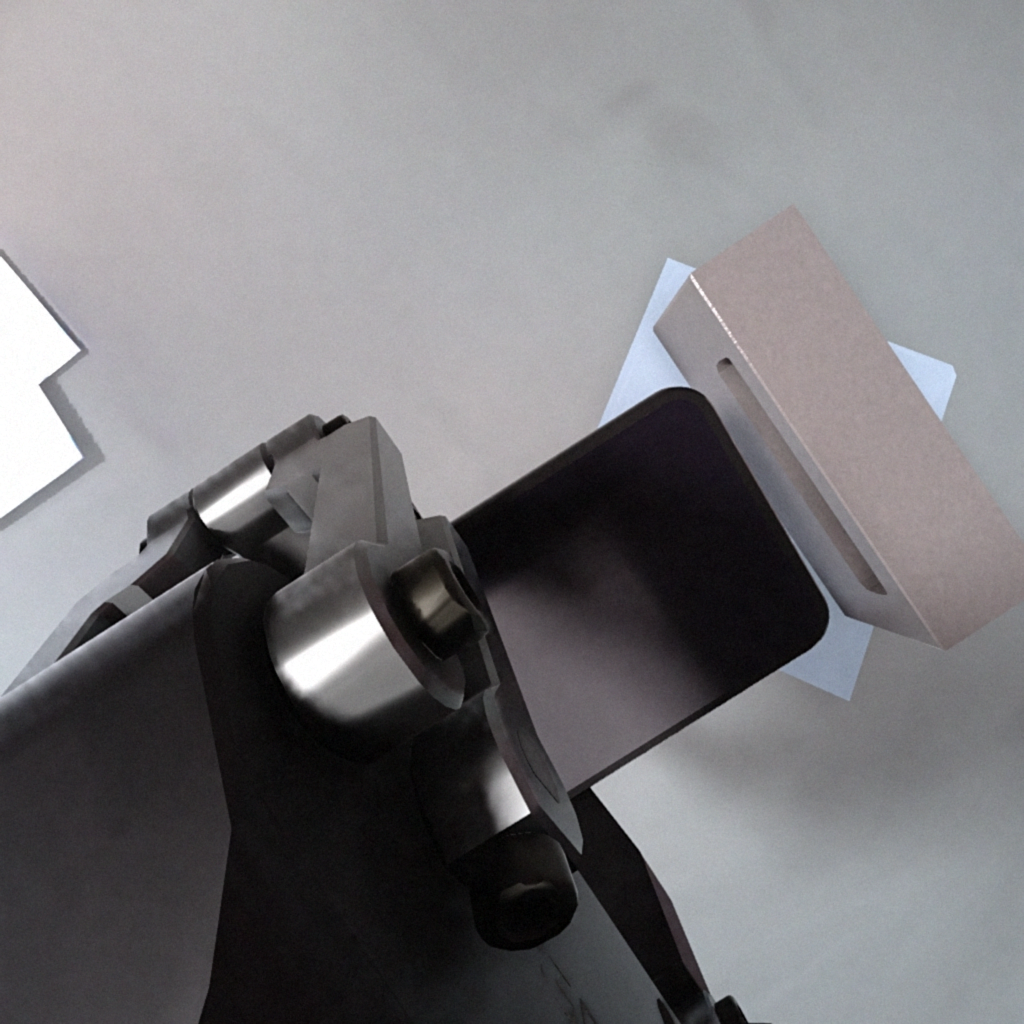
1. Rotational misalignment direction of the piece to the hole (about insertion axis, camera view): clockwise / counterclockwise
clockwise
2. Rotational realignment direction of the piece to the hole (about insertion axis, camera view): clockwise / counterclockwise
counterclockwise
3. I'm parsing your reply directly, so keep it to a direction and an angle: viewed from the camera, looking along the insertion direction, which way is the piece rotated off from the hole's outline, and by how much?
clockwise 6°
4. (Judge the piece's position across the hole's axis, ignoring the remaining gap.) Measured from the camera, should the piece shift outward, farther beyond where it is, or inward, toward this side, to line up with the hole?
Outward
